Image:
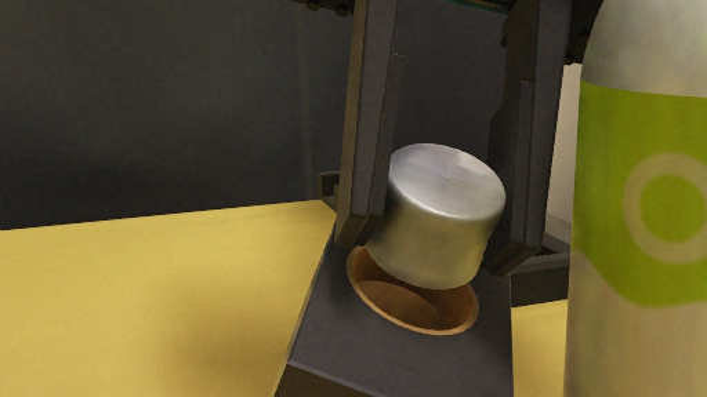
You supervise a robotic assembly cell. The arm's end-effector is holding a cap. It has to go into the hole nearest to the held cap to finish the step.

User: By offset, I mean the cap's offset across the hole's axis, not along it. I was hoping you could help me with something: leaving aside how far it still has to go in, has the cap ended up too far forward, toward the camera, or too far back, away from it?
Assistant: forward

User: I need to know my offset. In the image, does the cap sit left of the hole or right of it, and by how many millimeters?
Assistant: Left of it, 2.0 mm

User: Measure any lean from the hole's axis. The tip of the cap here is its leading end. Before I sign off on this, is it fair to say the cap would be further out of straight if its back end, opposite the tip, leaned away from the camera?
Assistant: No

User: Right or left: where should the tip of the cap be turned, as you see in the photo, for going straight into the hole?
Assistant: left

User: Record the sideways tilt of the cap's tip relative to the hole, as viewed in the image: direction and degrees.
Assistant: Right, 4°
